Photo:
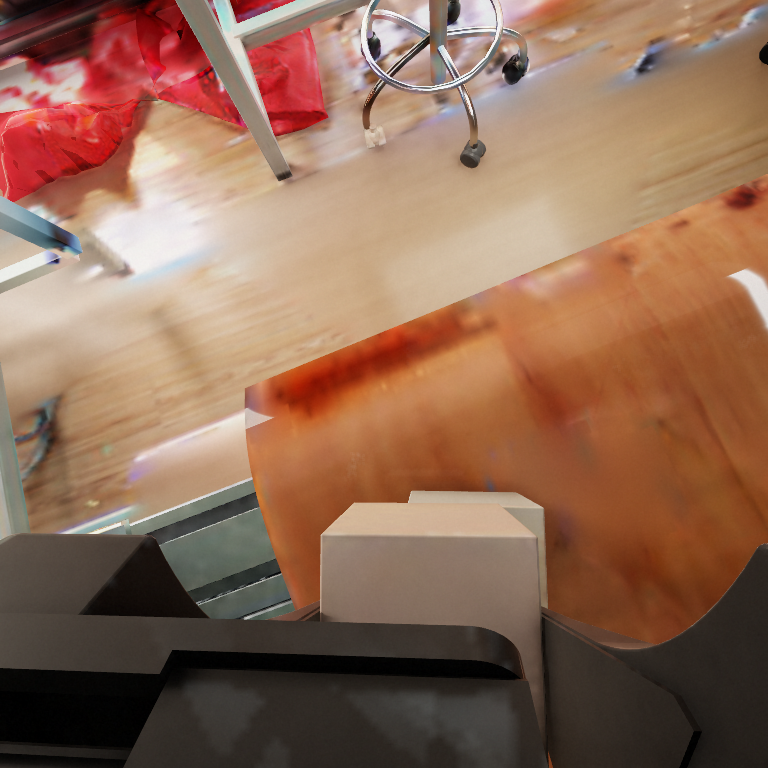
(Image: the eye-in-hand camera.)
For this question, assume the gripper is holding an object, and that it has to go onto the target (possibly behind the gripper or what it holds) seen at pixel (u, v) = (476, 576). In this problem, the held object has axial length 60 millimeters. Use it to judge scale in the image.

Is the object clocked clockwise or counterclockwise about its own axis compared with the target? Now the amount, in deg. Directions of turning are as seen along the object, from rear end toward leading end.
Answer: 1° counterclockwise
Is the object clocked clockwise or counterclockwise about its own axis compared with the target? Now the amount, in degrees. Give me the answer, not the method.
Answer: 1° counterclockwise
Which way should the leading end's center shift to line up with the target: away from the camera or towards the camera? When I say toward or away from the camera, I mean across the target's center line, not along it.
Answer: Away
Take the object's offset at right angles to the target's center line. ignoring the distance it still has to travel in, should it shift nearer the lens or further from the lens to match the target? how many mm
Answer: further from the lens, 7.1 mm
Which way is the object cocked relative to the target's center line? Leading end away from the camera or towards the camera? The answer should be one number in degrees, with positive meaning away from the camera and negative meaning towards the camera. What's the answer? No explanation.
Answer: 0
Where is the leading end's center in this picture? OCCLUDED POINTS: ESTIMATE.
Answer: [426, 578]
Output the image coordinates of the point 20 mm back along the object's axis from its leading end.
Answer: [427, 596]
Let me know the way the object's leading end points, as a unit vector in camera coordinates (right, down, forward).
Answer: [0.08, 0.12, 0.99]
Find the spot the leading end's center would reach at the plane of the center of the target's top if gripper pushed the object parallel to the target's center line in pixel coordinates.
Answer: [426, 567]
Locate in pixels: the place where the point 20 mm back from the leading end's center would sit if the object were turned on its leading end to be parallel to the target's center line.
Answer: [426, 595]
